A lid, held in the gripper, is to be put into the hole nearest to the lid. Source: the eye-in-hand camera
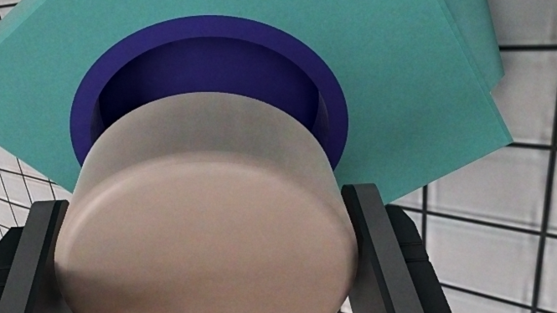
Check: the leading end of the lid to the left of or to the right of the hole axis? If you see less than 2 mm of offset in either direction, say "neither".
neither

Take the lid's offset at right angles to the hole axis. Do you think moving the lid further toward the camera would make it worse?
No

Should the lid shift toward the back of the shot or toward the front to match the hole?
Toward the front

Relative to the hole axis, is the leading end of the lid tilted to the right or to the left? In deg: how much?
right, 0.3 degrees

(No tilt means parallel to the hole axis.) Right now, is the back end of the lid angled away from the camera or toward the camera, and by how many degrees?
Toward the camera, 7.1 degrees

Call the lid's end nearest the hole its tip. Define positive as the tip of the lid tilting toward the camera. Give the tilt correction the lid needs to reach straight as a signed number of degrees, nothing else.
7.1

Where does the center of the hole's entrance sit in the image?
(211, 144)

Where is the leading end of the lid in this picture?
(208, 204)

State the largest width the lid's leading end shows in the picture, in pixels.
255 px

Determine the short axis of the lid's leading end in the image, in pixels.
197 px

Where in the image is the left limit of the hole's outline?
(92, 146)

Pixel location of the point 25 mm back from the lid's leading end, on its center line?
(209, 280)

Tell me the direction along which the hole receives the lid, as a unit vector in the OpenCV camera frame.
[-0.05, -0.68, 0.73]

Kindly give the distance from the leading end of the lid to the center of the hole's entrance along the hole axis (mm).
22.4 mm

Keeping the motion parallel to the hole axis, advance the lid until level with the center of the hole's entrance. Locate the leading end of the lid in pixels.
(207, 147)
